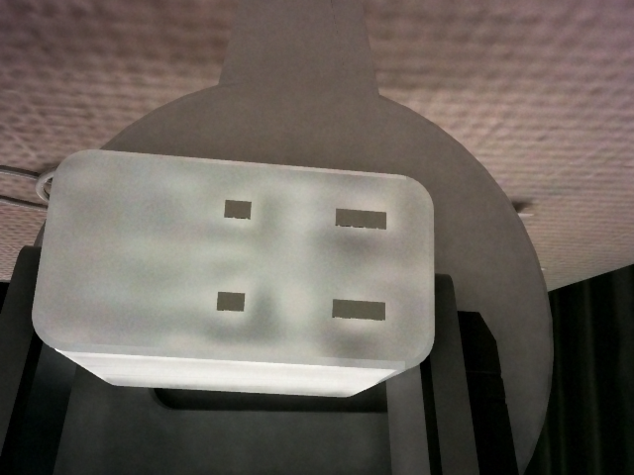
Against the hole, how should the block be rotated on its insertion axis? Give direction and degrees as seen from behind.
Anticlockwise 2°
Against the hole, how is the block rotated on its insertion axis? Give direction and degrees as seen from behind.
Clockwise 2°
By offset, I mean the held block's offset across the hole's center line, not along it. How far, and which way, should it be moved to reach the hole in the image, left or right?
11.6 mm right
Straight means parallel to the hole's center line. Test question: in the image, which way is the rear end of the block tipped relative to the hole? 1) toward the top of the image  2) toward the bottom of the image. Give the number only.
1
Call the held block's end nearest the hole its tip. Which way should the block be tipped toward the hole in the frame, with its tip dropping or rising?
rising
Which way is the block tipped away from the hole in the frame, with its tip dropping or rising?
dropping
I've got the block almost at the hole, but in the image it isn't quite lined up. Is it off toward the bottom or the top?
top
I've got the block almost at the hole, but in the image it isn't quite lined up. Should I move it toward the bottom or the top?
bottom
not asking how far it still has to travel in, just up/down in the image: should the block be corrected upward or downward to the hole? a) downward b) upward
a
